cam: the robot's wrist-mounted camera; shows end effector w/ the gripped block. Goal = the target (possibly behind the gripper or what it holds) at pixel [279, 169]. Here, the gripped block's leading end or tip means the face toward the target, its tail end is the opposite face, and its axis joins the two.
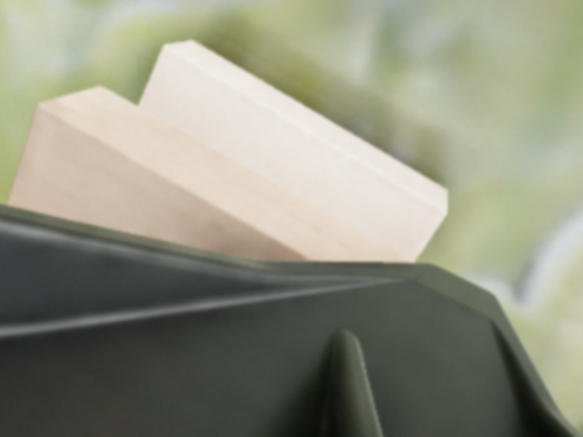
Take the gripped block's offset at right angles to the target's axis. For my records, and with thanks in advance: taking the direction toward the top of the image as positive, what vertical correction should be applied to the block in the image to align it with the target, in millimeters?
+3.1 mm
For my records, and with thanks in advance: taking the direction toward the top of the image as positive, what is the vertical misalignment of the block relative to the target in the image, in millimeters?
-3.1 mm
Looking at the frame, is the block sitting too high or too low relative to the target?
Too low
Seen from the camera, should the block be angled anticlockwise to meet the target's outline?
No
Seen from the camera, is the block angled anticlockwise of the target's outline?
Yes
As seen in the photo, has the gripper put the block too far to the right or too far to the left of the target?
It has put it too far to the right.
